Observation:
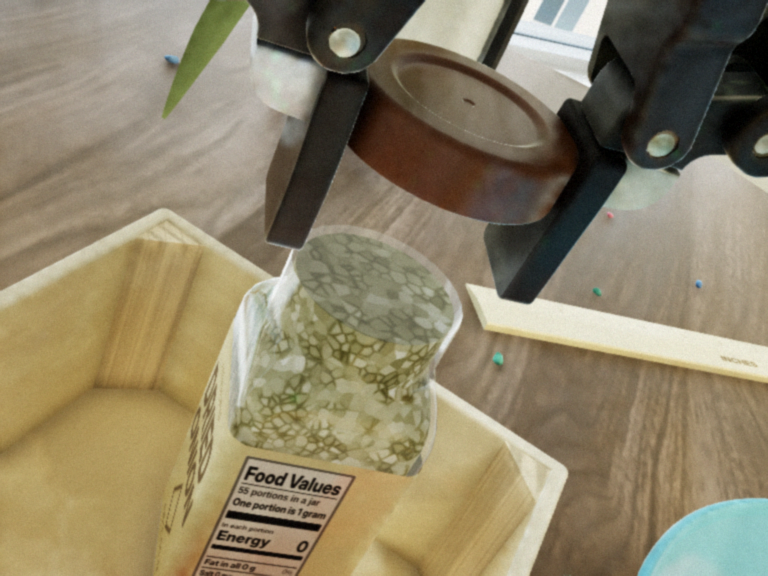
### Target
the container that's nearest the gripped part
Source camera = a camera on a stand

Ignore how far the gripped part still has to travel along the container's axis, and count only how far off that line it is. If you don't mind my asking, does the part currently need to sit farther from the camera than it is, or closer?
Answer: closer
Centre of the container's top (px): (379, 280)
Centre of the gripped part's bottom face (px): (443, 152)
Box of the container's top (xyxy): [291, 224, 463, 345]
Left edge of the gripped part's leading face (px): (335, 97)
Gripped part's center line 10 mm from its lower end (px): (466, 106)
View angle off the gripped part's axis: 67°
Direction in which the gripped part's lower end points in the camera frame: [-0.39, 0.74, 0.55]
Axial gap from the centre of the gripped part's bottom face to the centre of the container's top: 2.8 cm
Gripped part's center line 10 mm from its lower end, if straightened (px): (466, 105)
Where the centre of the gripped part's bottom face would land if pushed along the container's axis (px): (386, 265)
